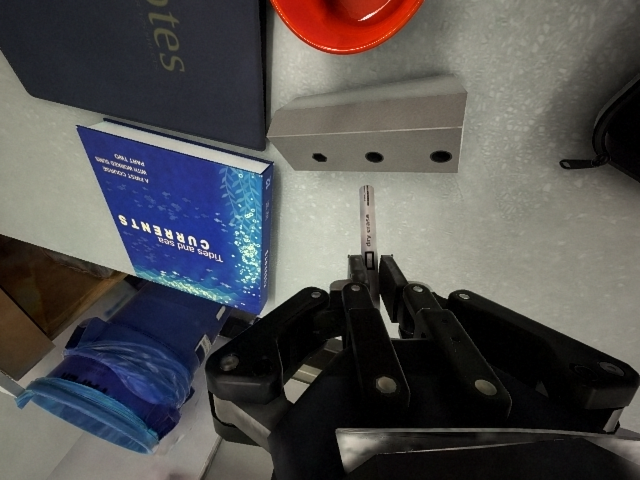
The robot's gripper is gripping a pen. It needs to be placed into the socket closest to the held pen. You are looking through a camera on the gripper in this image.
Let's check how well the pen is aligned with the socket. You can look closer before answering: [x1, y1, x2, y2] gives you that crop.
[300, 140, 400, 240]
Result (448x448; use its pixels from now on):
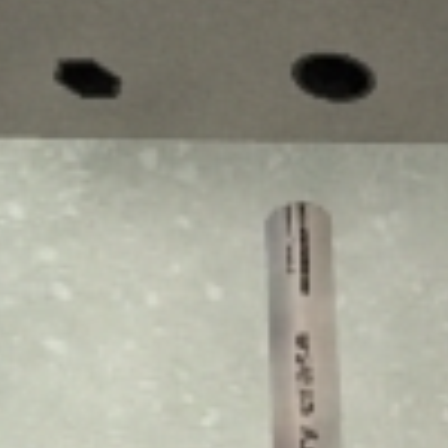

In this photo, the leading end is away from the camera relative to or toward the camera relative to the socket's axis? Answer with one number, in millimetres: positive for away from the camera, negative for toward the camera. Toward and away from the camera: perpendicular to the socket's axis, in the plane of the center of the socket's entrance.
+1.8

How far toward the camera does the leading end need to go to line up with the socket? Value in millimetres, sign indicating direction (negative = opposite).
+1.8

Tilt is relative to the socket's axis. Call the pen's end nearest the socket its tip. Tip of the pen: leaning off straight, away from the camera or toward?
Away

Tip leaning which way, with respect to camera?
Away from the camera.

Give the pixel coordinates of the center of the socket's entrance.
(333, 77)

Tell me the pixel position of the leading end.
(298, 218)

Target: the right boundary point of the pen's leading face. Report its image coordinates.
(331, 218)

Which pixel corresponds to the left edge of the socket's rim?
(299, 71)

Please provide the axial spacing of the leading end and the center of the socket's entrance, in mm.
24.0 mm

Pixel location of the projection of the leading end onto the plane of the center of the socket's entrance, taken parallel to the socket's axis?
(329, 83)
